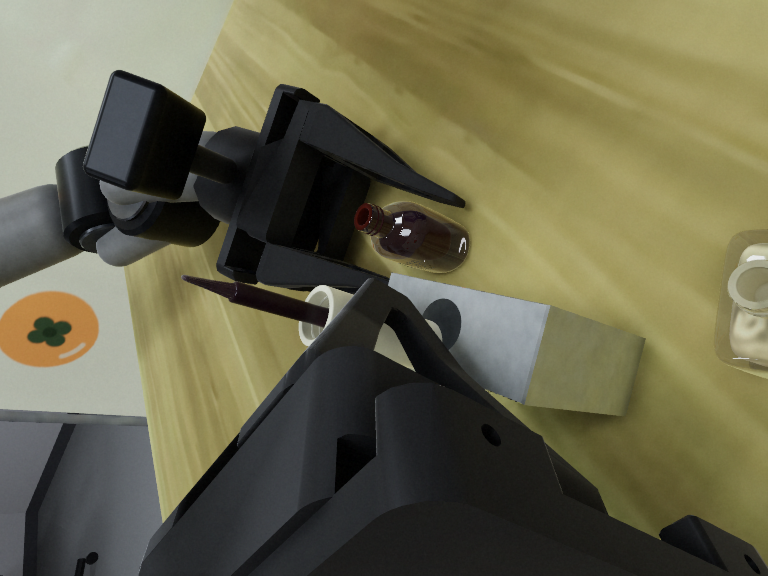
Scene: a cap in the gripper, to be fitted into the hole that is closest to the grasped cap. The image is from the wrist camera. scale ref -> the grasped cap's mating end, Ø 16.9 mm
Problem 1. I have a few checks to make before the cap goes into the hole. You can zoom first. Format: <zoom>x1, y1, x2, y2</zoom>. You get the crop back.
<zoom>290, 230, 520, 460</zoom>
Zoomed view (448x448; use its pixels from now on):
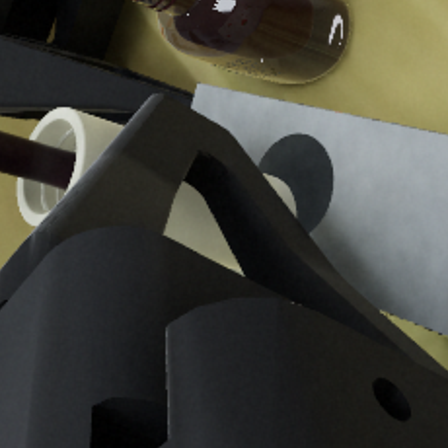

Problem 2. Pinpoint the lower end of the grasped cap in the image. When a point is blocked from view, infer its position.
x=262, y=224

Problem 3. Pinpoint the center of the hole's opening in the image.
x=291, y=186

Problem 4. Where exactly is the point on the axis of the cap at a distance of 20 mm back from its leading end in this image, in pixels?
x=165, y=198

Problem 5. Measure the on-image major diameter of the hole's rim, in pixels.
109

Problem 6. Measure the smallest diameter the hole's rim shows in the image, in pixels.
79

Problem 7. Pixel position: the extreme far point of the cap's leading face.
x=231, y=217

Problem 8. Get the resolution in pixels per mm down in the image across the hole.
6.3

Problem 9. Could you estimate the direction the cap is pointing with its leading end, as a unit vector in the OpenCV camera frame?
[0.77, 0.26, 0.58]

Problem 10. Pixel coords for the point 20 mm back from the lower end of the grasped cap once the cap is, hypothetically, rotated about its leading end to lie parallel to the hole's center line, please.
x=169, y=206

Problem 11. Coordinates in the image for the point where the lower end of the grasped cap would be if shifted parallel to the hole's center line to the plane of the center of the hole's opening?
x=269, y=226

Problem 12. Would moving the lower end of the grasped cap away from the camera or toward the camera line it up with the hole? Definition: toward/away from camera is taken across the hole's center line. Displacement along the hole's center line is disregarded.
toward

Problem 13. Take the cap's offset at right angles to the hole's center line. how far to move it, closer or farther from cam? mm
closer, 3 mm

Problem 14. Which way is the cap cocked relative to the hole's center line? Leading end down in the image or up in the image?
down

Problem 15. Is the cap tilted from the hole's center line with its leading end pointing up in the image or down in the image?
down

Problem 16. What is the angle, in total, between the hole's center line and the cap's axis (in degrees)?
5

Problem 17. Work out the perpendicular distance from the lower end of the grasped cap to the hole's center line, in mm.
8
